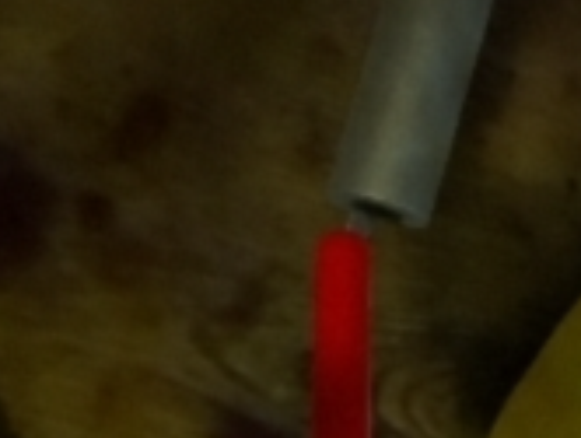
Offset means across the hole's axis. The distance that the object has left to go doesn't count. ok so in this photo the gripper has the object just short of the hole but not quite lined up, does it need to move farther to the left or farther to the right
farther to the right

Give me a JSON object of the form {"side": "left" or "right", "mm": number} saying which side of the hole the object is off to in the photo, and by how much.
{"side": "left", "mm": 5.4}

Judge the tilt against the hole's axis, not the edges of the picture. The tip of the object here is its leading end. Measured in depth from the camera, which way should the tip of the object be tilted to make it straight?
Toward the camera

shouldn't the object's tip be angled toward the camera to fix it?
yes

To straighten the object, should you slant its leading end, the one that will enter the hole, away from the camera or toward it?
toward

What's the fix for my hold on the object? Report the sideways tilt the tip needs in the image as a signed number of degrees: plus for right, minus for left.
14°

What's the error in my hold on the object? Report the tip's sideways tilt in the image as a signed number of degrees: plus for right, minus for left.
-14°
